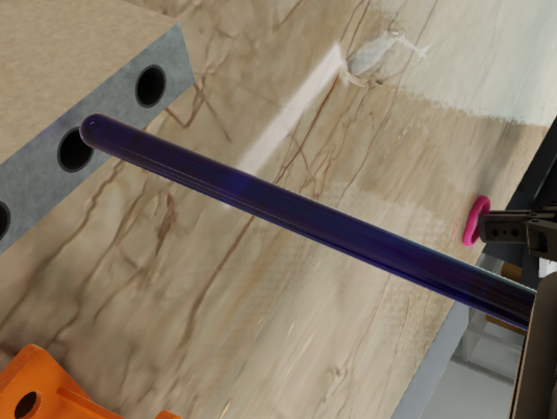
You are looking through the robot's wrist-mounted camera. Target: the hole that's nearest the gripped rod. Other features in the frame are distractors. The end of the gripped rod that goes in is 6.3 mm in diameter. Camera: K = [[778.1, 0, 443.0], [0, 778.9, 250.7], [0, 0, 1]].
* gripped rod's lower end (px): [85, 125]
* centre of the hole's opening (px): [76, 149]
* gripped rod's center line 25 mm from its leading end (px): [199, 172]
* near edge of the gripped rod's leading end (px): [75, 121]
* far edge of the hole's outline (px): [90, 154]
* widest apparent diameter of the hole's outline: 42 px
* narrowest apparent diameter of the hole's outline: 30 px
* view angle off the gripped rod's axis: 50°
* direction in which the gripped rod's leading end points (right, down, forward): [-0.90, -0.36, 0.25]
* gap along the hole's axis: 2.3 mm
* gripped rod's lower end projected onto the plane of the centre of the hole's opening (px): [75, 121]
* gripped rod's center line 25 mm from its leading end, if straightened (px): [199, 170]
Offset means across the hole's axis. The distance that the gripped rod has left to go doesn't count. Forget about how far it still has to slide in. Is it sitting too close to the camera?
Yes
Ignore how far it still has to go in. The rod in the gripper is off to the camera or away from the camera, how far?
To the camera, 2.8 mm.
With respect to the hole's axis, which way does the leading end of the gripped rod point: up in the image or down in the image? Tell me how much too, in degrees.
1° up
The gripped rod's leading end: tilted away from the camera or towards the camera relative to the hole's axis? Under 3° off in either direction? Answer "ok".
ok
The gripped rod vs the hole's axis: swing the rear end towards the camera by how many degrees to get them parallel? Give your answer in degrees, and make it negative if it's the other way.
1
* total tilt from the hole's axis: 1°
